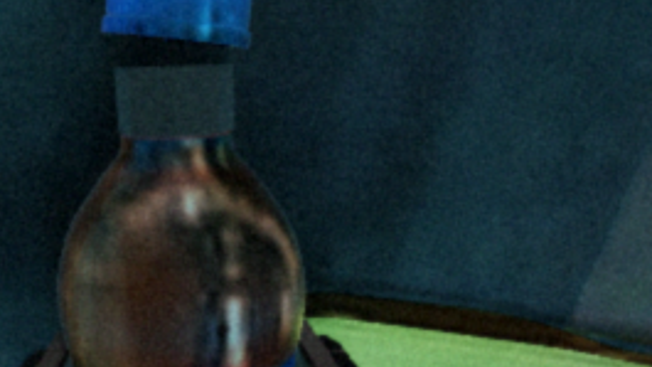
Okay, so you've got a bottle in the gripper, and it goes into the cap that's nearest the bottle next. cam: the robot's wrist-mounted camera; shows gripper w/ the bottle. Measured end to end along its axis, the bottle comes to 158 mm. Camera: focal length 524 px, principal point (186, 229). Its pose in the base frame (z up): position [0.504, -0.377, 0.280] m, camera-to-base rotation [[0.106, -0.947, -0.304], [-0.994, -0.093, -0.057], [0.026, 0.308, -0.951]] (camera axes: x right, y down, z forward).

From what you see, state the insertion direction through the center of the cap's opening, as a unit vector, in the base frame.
[1.00, 0.01, 0.01]
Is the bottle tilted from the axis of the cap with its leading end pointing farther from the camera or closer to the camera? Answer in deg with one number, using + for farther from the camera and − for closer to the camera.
1.3
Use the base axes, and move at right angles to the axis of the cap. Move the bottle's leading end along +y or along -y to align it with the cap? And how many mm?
0.0 mm
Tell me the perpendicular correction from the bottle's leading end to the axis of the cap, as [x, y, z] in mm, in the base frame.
[0.0, 0.0, 0.4]
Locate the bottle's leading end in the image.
(174, 66)
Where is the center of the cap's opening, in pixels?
(176, 40)
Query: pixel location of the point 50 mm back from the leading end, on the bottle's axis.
(181, 279)
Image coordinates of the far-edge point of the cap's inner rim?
(176, 41)
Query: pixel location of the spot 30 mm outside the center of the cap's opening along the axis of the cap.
(164, 177)
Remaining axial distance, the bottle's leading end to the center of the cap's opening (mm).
5.3 mm
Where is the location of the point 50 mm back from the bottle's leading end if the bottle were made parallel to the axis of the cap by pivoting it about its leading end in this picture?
(155, 277)
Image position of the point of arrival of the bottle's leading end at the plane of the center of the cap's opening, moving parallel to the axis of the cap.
(176, 40)
